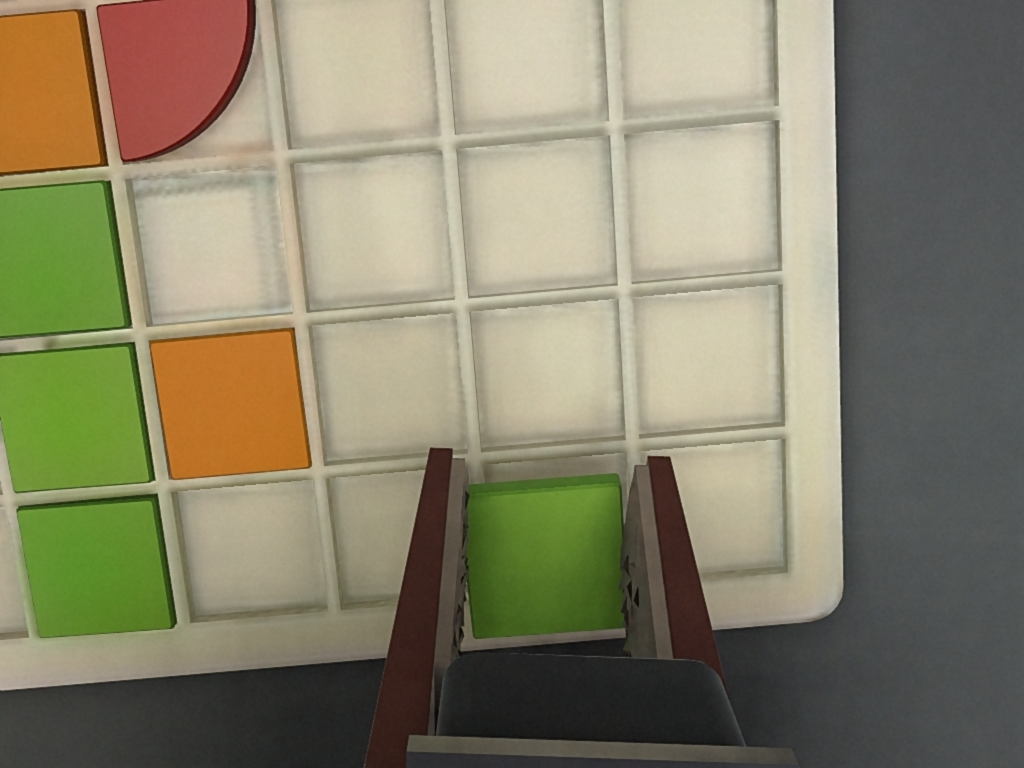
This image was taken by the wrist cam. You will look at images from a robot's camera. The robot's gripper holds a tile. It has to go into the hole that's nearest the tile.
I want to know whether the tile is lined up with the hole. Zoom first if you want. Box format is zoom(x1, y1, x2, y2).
zoom(350, 350, 730, 730)
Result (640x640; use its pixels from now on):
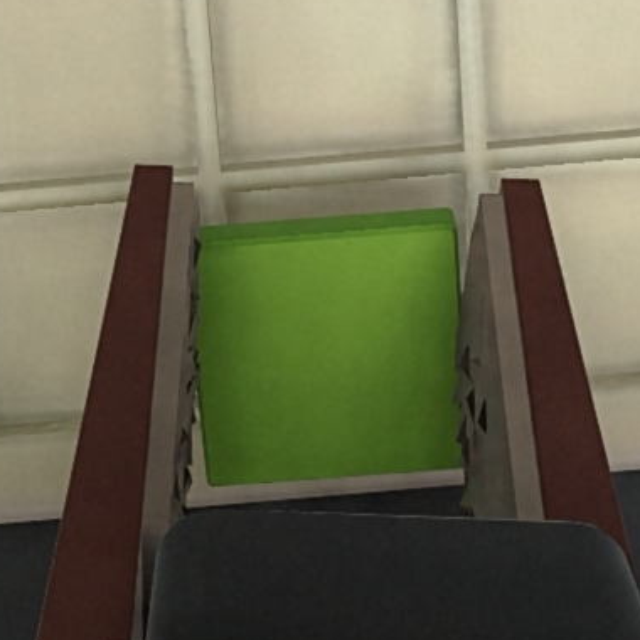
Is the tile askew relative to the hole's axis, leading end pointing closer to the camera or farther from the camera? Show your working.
Leading end at [328, 339]
10 mm back along its center line: [330, 387]
If it were straight, that would be at [330, 378]
The difference has a component of 9.8 px farther from the camera
At about 10.11 px/mm, that's 9.8 / 10.11 = 1.0 mm
Its back end leans asin(1.0 / 10) = 6° that way, so its leading end points closer to the camera
=> Closer
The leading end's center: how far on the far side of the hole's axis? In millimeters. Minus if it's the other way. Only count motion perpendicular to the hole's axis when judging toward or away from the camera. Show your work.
Leading end at [328, 339], hole at [351, 296]
Gap along the axis ≈ 20.9 mm
Pushed straight in, it lands at [324, 271]
Its miss has a component of 26.9 px closer to the camera
Scale that way ≈ 8.66 px/mm
Offset = 26.9 / 8.66 = 3.1 mm
=> -3.1
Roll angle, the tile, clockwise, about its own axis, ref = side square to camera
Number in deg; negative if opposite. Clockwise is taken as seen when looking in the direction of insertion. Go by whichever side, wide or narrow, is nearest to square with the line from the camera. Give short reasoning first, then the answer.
Across its leading end, its midline runs from [196, 349] to [460, 329]
Square to the camera, that would run from [196, 346] to [460, 332]
So it's rolled about 1° counterclockwise
=> -1
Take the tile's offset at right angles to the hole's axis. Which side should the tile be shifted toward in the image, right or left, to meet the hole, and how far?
Right, 2.8 mm
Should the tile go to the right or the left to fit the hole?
It should go to the right.
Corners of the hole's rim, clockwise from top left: [220, 188], [466, 171], [479, 402], [239, 417]
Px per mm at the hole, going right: 9.1
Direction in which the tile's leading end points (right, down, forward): [0.00, -0.30, 0.95]
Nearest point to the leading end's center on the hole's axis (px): [358, 367]
